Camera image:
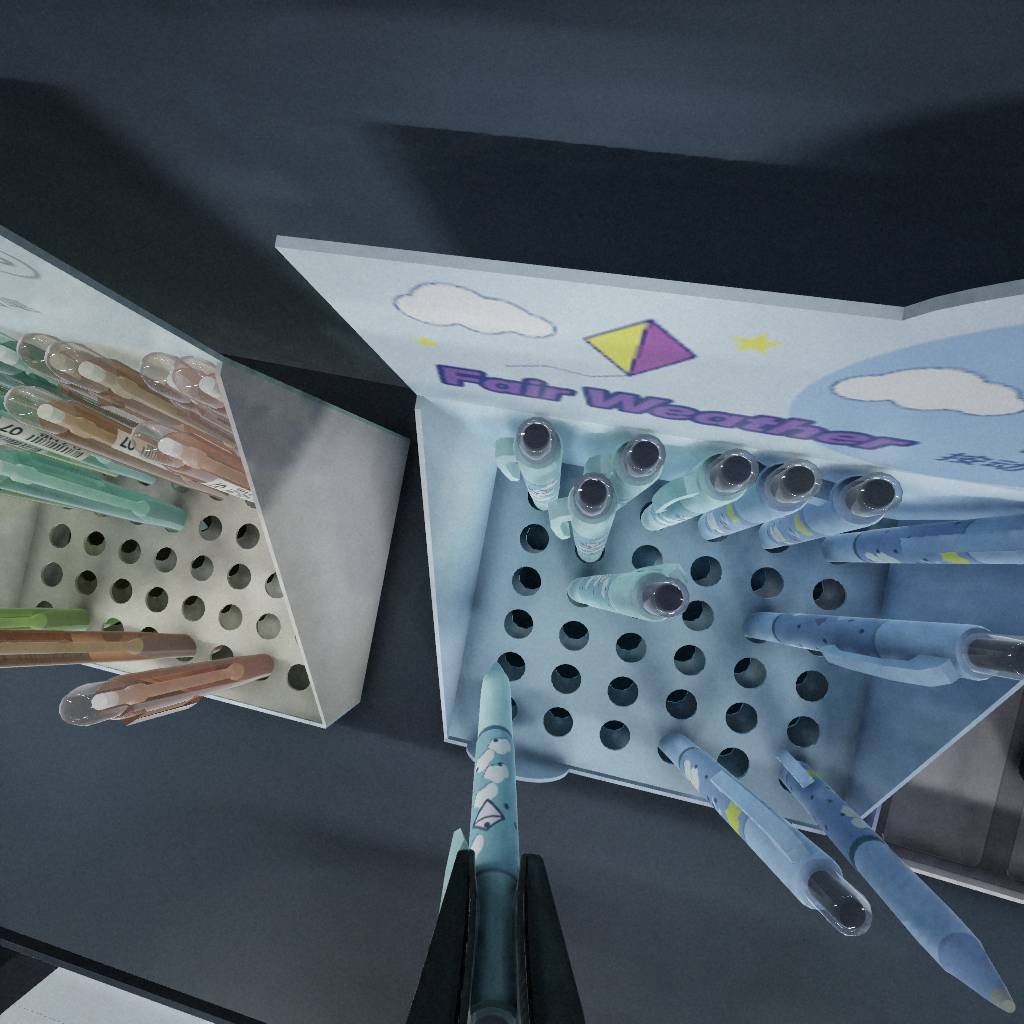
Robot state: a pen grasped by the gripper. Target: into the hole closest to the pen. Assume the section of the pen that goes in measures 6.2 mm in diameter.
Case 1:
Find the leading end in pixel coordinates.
[496, 664]
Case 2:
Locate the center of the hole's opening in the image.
[510, 666]
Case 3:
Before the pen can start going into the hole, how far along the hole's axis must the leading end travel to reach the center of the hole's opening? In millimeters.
10.9 mm
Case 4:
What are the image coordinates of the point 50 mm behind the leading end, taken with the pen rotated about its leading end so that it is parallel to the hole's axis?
[464, 706]
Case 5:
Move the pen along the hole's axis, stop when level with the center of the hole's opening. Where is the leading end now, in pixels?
[501, 658]
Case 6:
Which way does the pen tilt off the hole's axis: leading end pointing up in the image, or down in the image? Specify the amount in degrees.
Up, 11.8°
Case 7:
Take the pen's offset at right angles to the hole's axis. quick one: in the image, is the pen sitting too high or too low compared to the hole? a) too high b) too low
a
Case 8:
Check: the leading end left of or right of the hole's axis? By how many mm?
Left, 3.7 mm
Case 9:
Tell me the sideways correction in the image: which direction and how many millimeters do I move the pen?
Right, 3.7 mm
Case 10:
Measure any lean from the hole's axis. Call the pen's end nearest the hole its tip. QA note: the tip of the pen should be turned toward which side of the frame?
Right
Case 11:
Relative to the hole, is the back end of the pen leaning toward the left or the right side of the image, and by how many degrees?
Toward the right side, 10.1 degrees
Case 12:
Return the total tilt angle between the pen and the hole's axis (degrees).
15.6°
